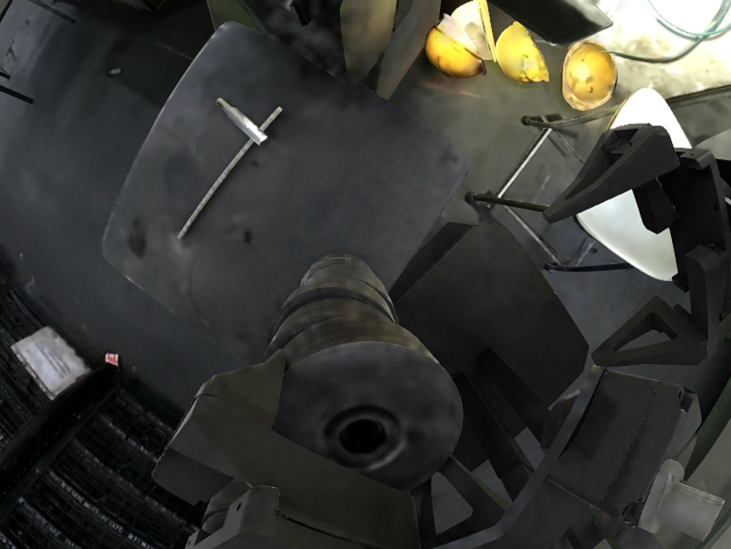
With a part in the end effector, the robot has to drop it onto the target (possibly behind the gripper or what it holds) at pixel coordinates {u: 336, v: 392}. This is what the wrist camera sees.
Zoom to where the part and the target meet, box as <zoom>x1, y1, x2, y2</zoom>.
<zoom>240, 190, 540, 490</zoom>
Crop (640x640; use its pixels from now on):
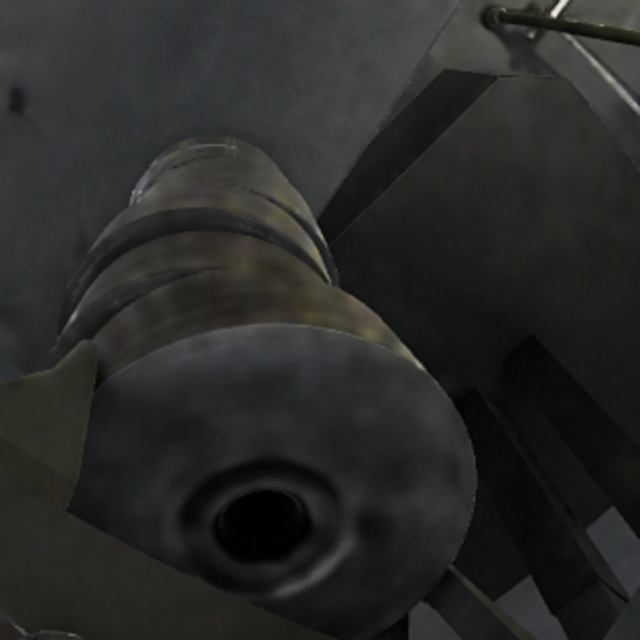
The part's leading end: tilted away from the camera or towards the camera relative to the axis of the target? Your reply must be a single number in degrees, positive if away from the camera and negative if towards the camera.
2.4
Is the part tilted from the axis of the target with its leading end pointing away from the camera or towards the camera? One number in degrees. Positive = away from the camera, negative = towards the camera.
2.4
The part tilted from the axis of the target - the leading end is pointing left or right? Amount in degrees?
5.6° left
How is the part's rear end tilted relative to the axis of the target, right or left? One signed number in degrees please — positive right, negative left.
5.6
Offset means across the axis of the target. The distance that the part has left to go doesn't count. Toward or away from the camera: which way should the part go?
Away from the camera
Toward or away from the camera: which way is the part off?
Toward the camera
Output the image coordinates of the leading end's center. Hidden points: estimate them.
[243, 441]
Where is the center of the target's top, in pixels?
[205, 431]
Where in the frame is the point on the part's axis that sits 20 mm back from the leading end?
[252, 481]
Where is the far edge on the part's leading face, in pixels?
[238, 576]
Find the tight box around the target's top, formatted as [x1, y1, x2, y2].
[37, 270, 375, 556]
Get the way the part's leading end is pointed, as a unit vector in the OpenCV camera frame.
[-0.14, -0.15, 0.98]
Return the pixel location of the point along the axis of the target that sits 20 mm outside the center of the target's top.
[202, 471]
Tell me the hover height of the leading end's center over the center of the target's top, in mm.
11.0
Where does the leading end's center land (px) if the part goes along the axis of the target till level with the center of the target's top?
[243, 420]
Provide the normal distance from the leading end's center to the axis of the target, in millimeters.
11.2
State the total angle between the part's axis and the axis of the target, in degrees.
6.1
